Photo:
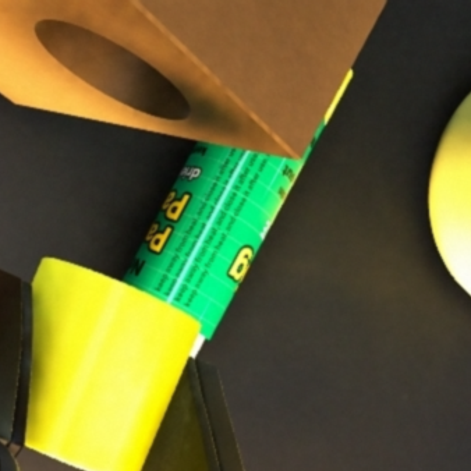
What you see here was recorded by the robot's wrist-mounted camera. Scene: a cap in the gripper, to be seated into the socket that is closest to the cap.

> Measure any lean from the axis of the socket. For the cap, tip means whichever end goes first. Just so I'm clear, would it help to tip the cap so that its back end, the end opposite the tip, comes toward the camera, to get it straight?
No

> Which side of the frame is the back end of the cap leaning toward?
Right

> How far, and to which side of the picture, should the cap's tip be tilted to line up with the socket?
5° to the right

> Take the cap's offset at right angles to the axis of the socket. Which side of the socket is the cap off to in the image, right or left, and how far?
Right, 20 mm

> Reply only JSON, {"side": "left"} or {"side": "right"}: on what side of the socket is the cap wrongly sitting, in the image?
{"side": "right"}

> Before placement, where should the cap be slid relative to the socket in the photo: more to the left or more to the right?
It should be slid more to the left.

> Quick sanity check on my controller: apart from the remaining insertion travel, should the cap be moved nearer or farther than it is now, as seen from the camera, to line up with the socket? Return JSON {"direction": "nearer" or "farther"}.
{"direction": "farther"}
